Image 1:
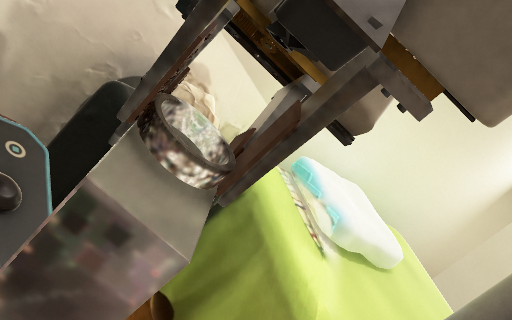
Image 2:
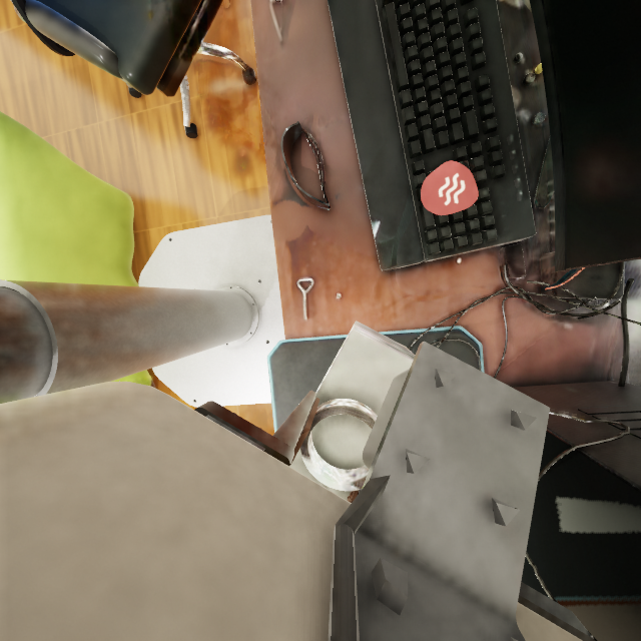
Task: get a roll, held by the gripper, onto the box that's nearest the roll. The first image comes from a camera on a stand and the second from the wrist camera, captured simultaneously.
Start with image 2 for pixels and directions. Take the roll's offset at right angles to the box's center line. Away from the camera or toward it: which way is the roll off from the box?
away
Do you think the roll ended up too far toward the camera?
No
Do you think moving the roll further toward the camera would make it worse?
No
